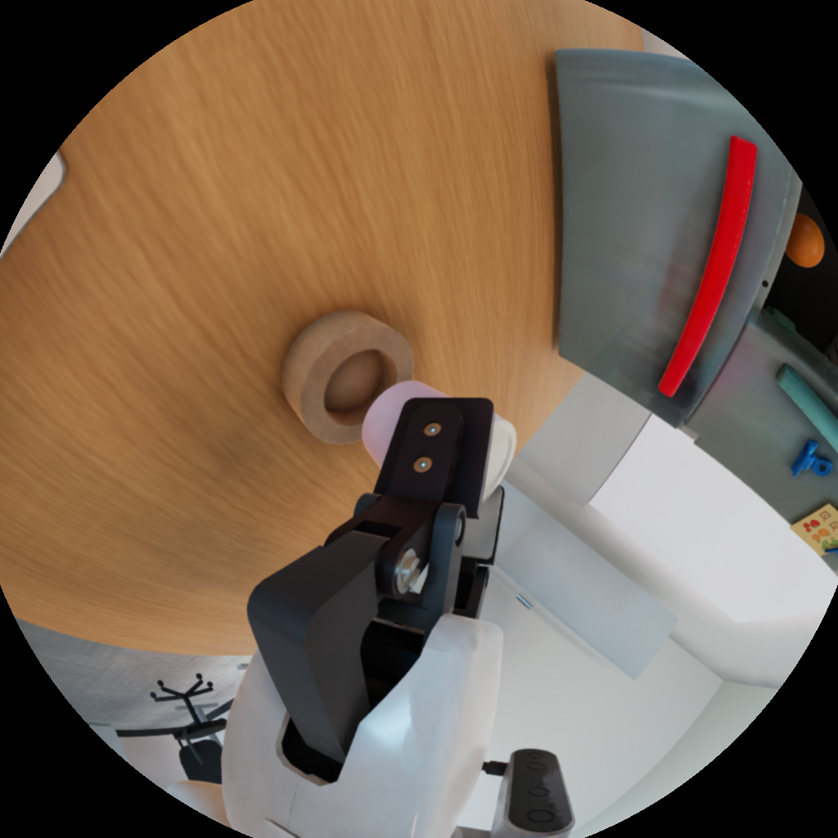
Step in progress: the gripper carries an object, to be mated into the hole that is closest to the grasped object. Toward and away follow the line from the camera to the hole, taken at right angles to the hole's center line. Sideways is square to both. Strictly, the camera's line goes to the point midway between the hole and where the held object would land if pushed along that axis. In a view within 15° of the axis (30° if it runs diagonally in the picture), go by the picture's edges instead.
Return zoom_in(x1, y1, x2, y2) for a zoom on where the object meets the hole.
zoom_in(260, 280, 470, 490)
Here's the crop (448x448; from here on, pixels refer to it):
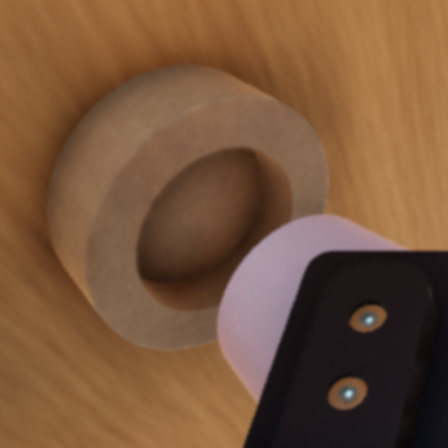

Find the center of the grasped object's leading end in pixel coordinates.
(299, 301)

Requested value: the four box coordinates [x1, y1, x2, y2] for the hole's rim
[136, 147, 292, 311]

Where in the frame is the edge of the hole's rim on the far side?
(263, 271)

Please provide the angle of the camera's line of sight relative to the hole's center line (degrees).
45

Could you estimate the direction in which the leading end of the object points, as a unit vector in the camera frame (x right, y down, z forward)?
[-0.61, -0.48, 0.63]

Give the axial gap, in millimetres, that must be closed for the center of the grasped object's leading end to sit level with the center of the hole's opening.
32.4 mm

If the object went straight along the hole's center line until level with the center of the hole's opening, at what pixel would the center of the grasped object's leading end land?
(224, 236)

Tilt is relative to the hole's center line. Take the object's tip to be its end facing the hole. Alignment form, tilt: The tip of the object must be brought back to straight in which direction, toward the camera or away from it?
The tip must be brought back 6° toward the camera.

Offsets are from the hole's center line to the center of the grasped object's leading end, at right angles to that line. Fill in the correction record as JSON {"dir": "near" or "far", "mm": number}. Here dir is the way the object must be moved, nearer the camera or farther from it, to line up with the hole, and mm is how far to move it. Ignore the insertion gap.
{"dir": "near", "mm": 2.4}
